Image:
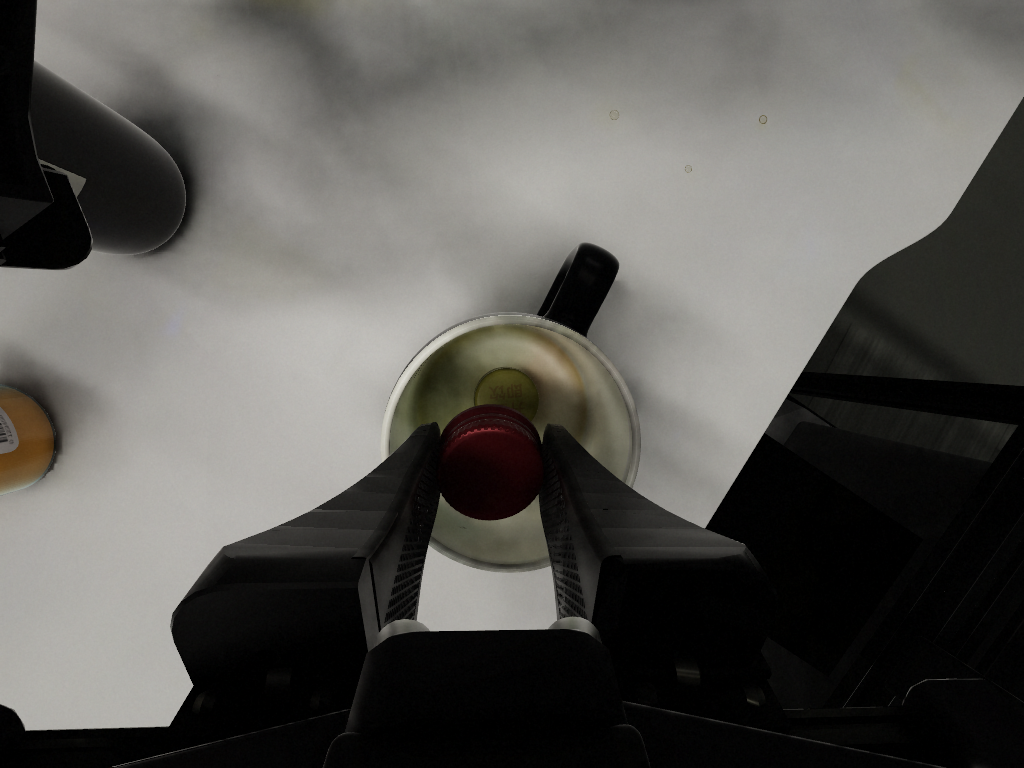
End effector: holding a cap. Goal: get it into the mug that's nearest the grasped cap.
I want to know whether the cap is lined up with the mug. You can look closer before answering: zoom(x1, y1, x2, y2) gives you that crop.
zoom(210, 150, 730, 670)
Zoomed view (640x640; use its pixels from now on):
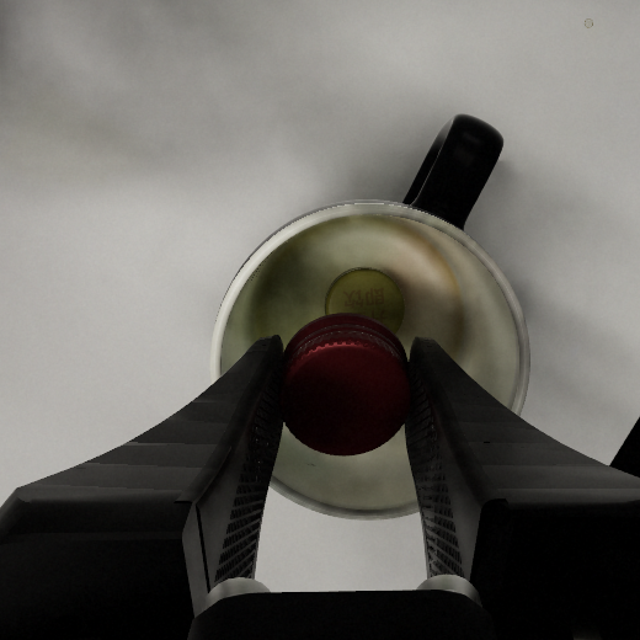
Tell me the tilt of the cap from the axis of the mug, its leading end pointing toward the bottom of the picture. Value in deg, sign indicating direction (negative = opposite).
-14
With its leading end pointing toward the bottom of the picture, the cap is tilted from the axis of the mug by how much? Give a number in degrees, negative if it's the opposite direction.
-14
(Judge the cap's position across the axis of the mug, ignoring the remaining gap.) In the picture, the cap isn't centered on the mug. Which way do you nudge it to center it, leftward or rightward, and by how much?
Rightward, 7.1 mm
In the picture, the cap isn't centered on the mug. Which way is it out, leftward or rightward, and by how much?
Leftward, 7.1 mm
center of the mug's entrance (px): (373, 366)
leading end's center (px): (344, 372)
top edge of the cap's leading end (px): (344, 312)
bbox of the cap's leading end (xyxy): [280, 313, 407, 427]
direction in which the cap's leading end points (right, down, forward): [-0.06, -0.32, 0.95]
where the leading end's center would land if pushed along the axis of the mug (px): (344, 367)
